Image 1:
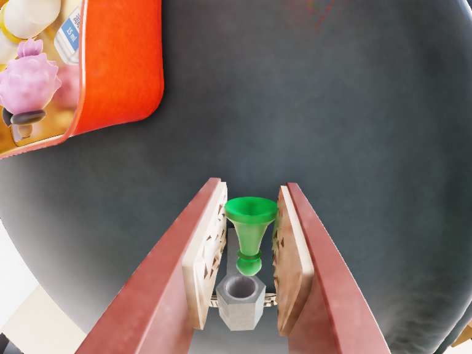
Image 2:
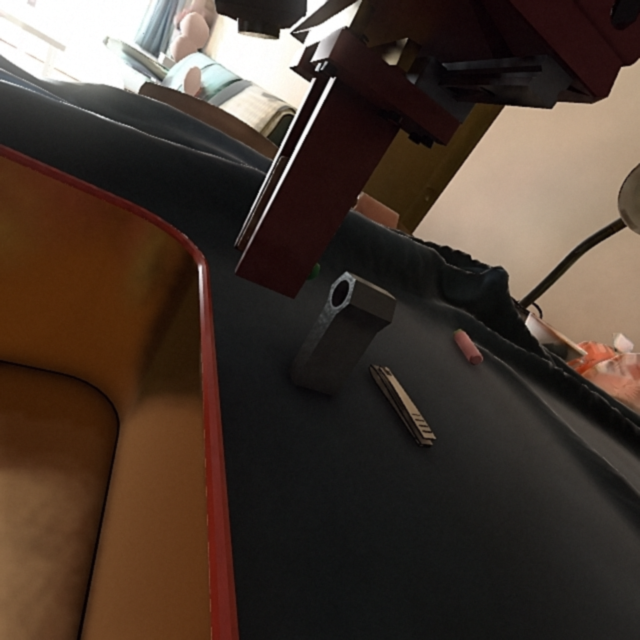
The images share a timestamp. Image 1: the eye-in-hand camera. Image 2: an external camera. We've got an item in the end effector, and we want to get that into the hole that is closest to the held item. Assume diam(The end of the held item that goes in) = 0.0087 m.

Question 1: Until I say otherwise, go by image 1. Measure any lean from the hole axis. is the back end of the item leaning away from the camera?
yes
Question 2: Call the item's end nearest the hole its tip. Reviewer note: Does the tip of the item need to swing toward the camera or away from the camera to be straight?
The tip needs to swing 7° away from the camera.
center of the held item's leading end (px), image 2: (318, 272)
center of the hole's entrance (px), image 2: (340, 293)
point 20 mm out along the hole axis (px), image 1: (240, 251)
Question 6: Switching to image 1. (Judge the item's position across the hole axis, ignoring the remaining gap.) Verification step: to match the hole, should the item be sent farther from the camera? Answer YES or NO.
YES
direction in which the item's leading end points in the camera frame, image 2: [0.88, 0.24, 0.41]
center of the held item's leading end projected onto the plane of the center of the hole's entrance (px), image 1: (248, 292)
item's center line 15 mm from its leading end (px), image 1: (250, 237)
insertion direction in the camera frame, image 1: [0.02, 0.94, 0.35]
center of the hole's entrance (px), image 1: (240, 286)
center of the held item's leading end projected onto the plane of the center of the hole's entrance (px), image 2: (341, 284)
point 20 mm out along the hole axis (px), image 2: (299, 274)
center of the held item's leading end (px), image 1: (248, 272)
